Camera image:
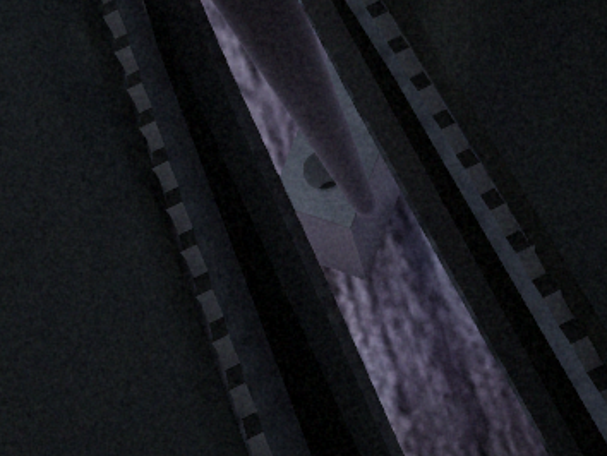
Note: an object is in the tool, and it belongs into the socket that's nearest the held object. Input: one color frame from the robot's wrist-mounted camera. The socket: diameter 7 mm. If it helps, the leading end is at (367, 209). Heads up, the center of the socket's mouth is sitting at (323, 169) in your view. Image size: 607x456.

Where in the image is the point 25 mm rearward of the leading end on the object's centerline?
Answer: (355, 185)

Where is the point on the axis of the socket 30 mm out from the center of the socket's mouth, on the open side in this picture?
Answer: (302, 104)

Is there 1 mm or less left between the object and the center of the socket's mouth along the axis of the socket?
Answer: yes

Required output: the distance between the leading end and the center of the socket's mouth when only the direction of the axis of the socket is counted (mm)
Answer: 0.5

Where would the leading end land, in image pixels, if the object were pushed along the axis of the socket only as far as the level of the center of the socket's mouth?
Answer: (367, 210)

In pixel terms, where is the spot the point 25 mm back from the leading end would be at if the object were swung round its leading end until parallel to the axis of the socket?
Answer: (354, 159)

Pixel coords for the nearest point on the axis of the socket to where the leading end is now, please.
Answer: (323, 168)

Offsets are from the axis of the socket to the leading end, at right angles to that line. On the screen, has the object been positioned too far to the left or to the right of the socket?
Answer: It has been positioned too far to the right.

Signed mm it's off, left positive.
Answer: -5.2 mm

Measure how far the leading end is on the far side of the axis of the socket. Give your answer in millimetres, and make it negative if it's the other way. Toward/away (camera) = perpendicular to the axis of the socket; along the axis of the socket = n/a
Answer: -9.2

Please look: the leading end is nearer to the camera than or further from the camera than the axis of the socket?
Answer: nearer

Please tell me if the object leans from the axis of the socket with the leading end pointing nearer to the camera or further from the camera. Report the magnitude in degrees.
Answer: 9 degrees further

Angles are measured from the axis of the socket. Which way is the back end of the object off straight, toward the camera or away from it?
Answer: Toward the camera, by 9°.

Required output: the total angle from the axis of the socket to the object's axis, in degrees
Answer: 9
